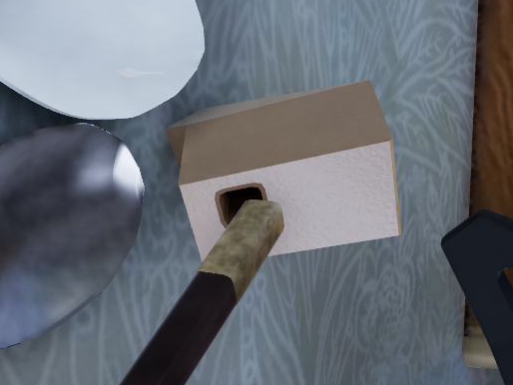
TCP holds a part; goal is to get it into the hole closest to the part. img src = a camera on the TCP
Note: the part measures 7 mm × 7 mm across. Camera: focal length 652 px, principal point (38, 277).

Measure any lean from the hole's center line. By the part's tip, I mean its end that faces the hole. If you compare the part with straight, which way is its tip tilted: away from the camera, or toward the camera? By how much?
Toward the camera, 4.6 degrees

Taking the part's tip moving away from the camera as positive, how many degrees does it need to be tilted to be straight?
4.6°

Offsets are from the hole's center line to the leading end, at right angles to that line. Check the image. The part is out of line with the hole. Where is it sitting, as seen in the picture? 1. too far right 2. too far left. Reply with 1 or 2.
1

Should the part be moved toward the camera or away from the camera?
away from the camera

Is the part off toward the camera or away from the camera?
toward the camera

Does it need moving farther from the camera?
Yes.

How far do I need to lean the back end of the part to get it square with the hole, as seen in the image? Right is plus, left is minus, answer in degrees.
23.0°

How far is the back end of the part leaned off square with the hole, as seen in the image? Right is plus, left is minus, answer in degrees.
-23.0°

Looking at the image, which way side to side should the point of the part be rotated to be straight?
Left
